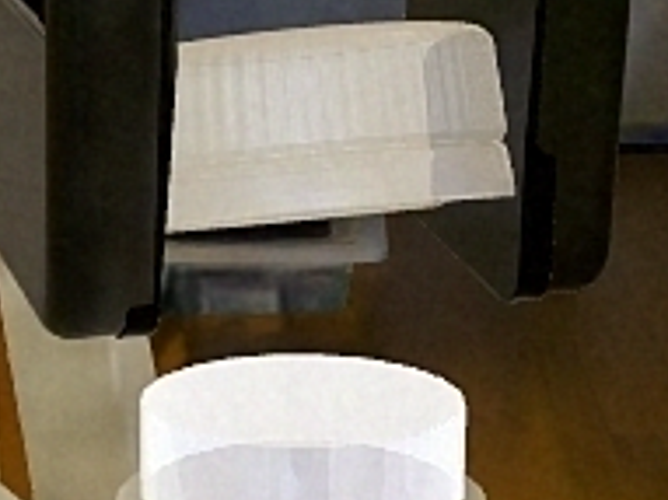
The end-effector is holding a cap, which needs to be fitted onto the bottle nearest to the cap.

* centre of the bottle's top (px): (302, 396)
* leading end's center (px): (307, 217)
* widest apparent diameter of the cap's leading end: 420 px
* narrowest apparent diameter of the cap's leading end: 8 px
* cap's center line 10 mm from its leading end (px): (293, 67)
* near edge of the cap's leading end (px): (302, 213)
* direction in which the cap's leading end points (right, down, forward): [0.09, 1.00, -0.03]
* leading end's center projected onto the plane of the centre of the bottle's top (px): (305, 397)
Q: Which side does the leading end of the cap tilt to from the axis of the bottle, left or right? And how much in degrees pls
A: right, 6.0°
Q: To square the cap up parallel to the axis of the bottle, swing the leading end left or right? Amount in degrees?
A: left, 6.0°
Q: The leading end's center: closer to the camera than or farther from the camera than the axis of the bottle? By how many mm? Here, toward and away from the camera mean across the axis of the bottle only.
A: 0 mm
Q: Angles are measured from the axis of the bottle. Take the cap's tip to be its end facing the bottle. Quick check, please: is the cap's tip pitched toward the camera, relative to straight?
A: Yes
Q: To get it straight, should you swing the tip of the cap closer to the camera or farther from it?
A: farther
